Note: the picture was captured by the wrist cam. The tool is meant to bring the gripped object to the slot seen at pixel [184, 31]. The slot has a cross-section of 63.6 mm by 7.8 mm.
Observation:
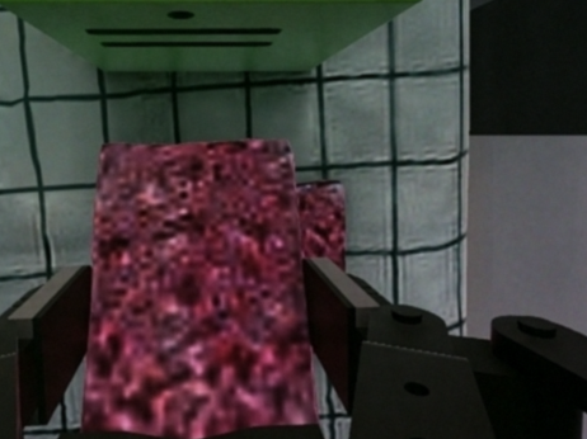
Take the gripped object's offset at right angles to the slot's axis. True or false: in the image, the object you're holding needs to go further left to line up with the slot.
True
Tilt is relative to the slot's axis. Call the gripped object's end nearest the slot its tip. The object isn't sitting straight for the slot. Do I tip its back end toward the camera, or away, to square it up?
Away
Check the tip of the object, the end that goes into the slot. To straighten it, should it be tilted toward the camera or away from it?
Toward the camera
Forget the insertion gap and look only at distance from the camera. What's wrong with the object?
Too close to the camera.
